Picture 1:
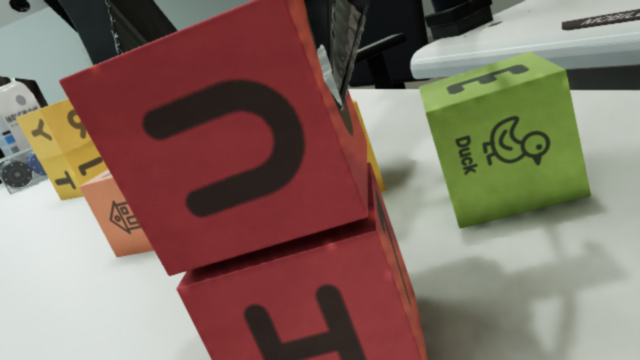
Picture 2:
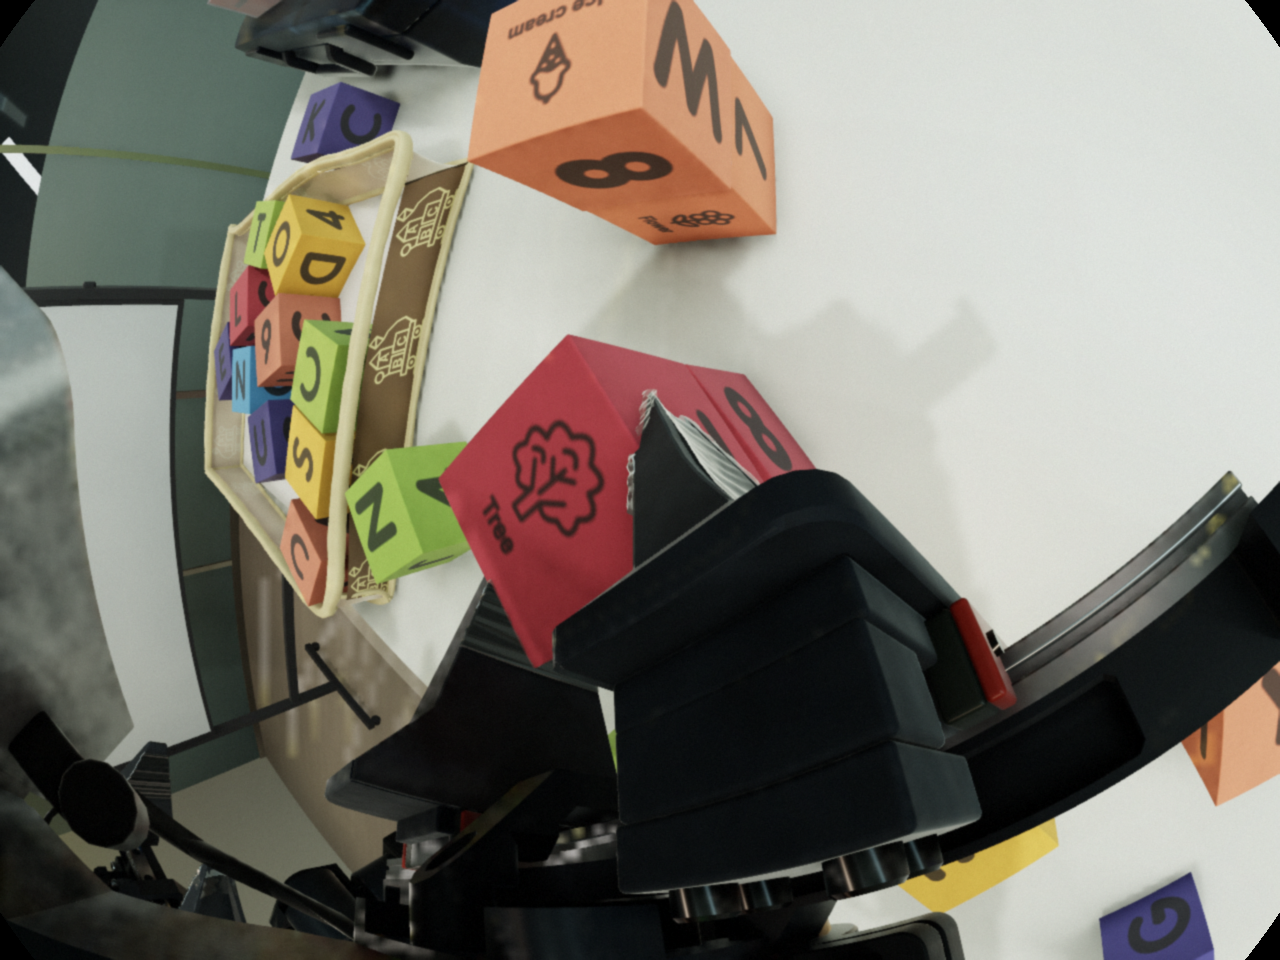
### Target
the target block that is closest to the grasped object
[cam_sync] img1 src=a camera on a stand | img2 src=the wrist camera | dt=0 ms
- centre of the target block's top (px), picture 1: x=285, y=216
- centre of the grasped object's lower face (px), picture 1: x=280, y=201
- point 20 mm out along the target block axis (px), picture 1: x=258, y=148
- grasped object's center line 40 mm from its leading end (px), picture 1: x=217, y=59
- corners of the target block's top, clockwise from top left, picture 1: x=223, y=207, x=370, y=160, x=378, y=229, x=173, y=289
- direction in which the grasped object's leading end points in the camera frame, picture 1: [0.35, 0.87, 0.34]
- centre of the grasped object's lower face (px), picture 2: x=666, y=491
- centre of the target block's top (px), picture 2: x=674, y=489
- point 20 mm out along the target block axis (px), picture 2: x=638, y=500
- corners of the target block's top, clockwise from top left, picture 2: x=573, y=470, x=685, y=362, x=797, y=511, x=664, y=605
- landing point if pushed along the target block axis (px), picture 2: x=673, y=488
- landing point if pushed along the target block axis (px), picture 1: x=286, y=216

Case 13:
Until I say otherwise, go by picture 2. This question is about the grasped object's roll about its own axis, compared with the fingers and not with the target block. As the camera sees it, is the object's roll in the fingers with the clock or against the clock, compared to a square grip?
with the clock

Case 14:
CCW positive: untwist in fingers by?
+1.9°

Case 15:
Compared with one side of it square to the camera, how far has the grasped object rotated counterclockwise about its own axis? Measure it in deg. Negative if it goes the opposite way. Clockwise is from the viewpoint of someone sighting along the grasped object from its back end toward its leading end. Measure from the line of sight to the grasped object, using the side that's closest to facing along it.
23.7

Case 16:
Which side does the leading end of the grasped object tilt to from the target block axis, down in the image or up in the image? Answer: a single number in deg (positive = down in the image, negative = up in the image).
3.2

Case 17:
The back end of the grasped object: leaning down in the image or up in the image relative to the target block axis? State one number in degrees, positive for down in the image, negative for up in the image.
-3.2

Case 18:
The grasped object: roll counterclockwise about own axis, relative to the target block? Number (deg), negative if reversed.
-2.4
